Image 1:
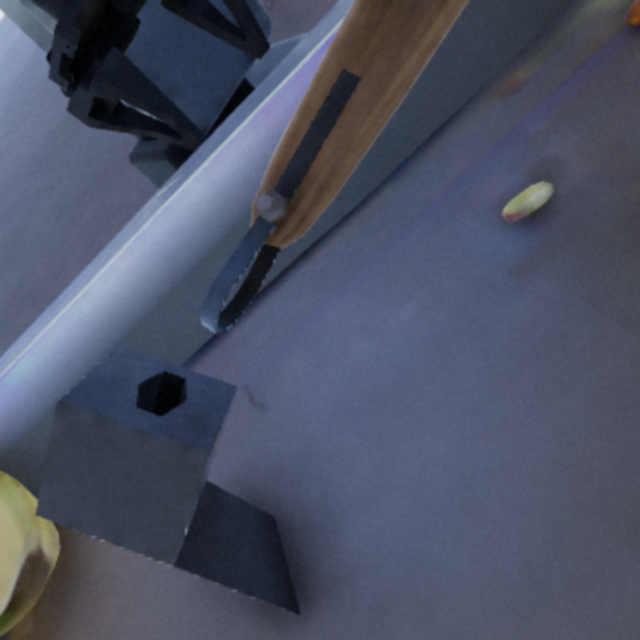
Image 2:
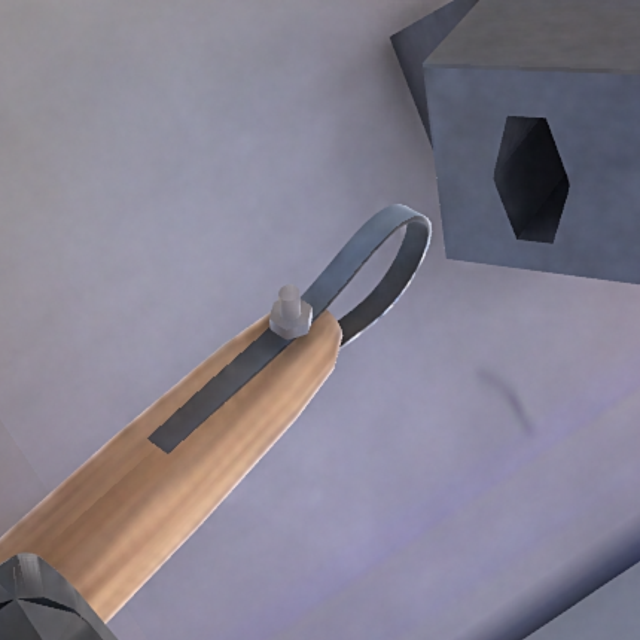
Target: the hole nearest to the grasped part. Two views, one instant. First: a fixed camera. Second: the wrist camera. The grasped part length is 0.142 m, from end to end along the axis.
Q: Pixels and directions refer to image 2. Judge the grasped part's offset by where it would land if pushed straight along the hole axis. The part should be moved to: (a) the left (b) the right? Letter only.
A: b

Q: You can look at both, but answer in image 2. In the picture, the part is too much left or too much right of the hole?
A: Too much left

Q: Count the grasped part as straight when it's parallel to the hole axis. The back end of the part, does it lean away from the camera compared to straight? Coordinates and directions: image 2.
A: Yes

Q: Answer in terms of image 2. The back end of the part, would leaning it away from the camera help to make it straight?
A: No

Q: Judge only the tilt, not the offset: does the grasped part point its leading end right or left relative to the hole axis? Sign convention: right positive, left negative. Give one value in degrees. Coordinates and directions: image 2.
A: 7
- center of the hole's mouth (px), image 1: (162, 392)
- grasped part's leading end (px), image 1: (211, 329)
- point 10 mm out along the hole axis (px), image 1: (172, 356)
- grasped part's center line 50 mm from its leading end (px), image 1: (335, 124)
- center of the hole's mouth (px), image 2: (530, 181)
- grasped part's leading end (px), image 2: (421, 226)
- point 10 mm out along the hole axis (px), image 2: (504, 216)
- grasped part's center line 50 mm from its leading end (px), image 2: (201, 437)
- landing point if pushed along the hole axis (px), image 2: (481, 151)
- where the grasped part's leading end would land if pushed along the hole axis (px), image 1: (187, 410)
